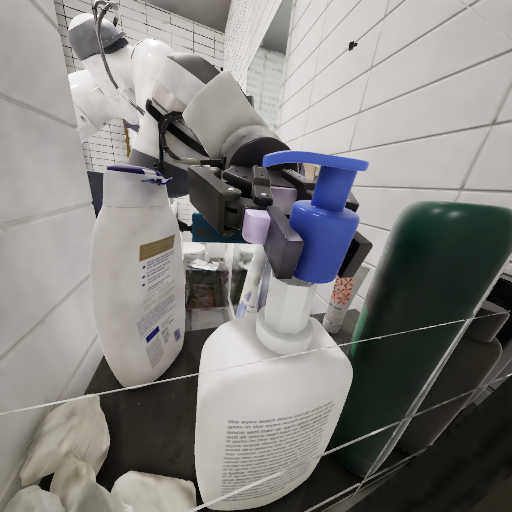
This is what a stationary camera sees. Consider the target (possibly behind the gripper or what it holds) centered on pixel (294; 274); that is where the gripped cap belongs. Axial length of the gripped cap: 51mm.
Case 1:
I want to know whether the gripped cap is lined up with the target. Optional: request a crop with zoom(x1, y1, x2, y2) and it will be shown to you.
zoom(150, 110, 380, 340)
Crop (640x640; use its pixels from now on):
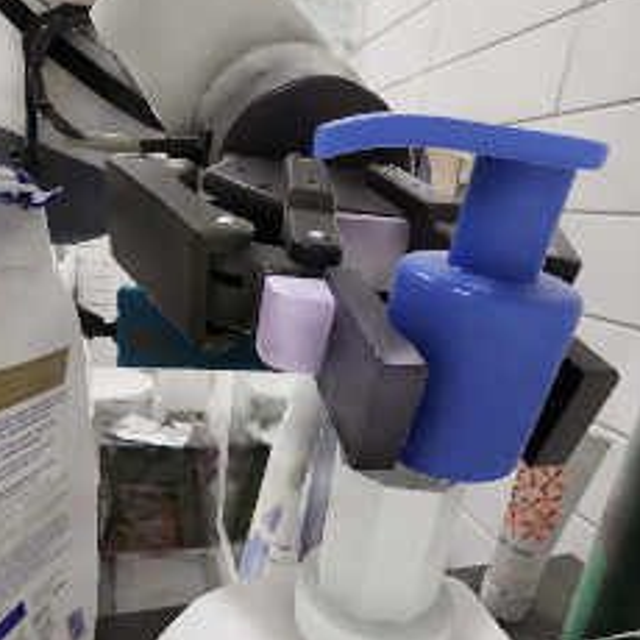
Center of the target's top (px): (400, 458)
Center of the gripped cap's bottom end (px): (437, 433)
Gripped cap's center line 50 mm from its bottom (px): (532, 142)
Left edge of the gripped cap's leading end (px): (360, 411)
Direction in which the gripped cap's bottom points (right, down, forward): [-0.13, 0.86, 0.50]
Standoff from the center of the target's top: 5 mm
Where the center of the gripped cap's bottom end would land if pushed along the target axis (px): (432, 455)
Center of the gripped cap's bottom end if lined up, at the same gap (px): (405, 435)
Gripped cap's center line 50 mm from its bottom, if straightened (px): (506, 144)
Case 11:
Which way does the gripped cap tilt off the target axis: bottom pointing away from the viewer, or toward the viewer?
Away
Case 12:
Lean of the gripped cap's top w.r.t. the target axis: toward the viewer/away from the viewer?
Toward
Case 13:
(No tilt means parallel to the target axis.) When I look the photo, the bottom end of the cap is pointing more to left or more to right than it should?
left
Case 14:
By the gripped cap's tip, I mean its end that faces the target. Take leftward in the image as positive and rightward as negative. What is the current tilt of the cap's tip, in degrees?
4°
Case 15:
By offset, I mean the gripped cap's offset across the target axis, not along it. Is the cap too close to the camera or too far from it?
Too far
